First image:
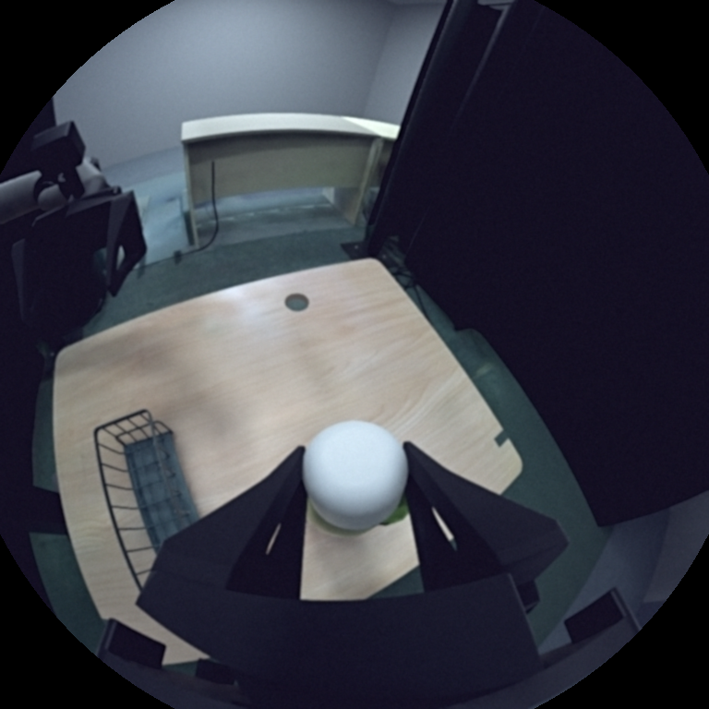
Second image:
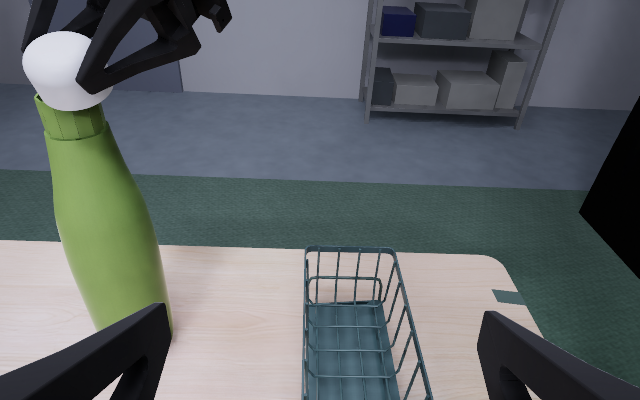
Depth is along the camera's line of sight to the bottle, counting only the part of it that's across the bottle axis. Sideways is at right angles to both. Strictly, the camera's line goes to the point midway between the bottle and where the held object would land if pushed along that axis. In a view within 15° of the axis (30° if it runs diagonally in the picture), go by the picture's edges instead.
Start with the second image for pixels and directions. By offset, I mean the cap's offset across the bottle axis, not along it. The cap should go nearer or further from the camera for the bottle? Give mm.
Further, 15.3 mm.
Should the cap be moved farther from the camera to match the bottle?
Yes
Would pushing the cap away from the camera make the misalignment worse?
No
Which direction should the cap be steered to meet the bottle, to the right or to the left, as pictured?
It should be steered to the left.
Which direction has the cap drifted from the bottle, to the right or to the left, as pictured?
It has drifted to the right.
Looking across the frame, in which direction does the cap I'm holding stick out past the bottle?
To the right.
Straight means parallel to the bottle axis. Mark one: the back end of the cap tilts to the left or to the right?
left
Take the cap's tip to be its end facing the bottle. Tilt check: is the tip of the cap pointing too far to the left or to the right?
right
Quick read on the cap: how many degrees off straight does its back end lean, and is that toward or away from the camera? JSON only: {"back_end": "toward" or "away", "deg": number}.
{"back_end": "toward", "deg": 20}
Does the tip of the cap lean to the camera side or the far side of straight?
It leans to the far side, by 20°.
